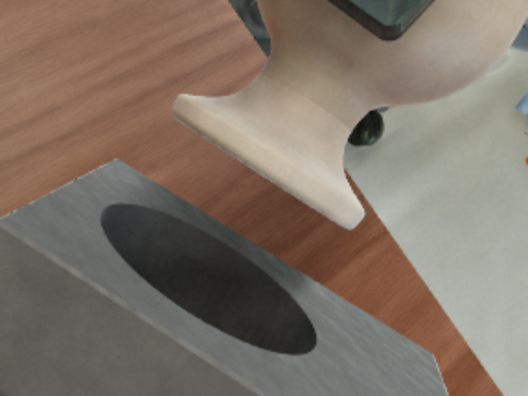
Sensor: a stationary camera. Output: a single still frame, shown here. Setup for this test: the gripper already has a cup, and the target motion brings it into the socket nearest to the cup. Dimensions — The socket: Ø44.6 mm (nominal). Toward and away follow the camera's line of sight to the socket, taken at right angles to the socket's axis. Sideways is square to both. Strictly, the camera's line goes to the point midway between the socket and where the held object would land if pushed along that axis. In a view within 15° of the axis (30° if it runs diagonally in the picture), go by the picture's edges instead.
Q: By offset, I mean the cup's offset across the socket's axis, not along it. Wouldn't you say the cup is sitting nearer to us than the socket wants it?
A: No
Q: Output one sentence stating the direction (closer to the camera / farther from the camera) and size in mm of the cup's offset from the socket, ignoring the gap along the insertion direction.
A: The cup is 13 mm farther from the camera.
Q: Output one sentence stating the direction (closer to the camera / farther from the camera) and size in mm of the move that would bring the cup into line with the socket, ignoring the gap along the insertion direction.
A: Move it 13 mm closer to the camera.
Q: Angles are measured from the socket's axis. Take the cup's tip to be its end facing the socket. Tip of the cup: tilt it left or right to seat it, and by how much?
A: Right by 1.6°
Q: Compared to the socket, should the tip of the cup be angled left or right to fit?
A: Right.
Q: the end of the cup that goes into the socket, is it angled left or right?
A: left
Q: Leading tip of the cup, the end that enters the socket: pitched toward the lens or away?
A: Toward the lens
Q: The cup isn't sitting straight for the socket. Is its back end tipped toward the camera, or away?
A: Away
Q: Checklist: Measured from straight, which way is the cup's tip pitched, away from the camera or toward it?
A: The tip is pitched 10.1° toward the camera.
